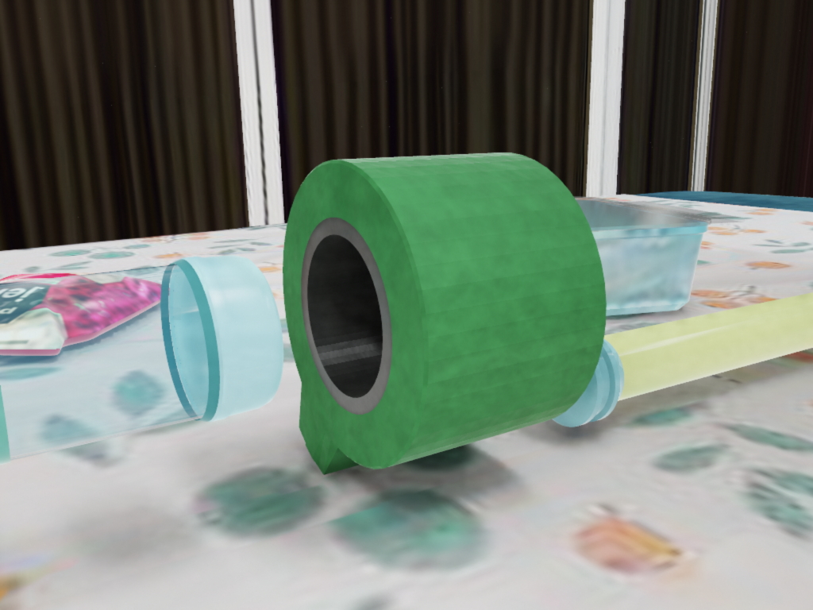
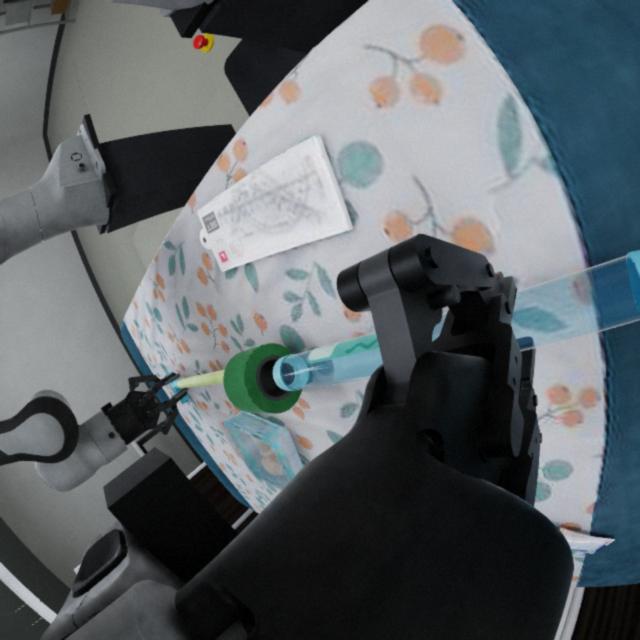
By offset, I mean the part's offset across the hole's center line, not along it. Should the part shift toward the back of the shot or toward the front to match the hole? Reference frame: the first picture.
Toward the back
